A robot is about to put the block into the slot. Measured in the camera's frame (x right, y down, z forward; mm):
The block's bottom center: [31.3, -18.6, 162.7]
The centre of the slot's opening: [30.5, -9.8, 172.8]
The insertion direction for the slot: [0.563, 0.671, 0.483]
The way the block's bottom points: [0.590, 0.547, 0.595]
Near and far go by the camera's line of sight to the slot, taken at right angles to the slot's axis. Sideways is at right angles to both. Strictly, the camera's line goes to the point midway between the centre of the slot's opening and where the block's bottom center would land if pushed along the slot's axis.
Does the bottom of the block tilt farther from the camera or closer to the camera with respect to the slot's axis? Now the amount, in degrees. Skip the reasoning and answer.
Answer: Farther, 9°

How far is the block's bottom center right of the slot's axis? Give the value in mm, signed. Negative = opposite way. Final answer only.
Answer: 7.4

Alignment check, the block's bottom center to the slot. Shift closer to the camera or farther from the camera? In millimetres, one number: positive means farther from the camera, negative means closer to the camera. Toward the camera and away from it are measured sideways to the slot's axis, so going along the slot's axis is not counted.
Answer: 4.3

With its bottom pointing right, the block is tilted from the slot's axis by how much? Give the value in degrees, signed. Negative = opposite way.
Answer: 4
